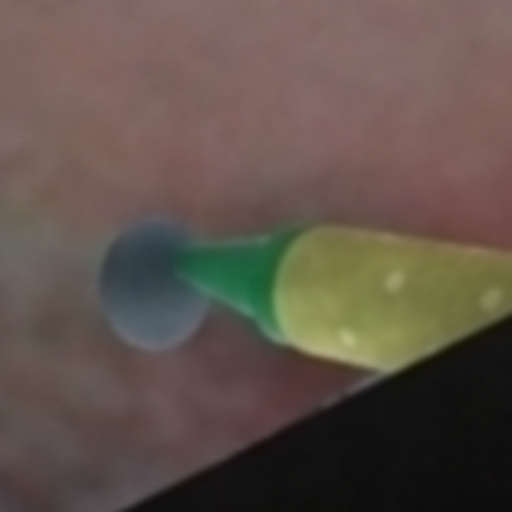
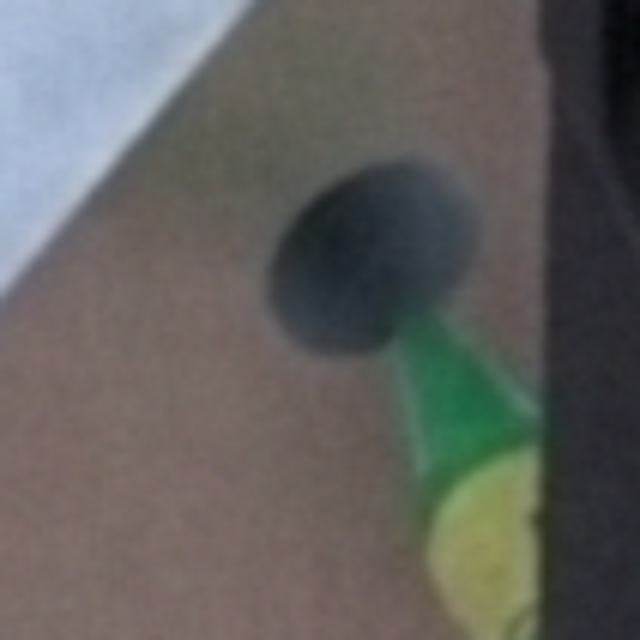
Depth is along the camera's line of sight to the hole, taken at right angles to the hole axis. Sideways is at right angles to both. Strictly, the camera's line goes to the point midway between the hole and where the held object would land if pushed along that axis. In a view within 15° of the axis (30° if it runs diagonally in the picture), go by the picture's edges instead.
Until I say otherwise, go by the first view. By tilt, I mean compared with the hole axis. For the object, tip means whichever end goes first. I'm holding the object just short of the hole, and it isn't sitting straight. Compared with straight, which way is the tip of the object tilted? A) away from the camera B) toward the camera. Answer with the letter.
B
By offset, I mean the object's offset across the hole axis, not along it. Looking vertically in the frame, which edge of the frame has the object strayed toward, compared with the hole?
The top edge
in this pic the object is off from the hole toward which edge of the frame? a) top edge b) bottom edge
a
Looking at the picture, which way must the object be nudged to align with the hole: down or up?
Down
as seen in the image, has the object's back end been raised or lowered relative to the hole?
it's been lowered.
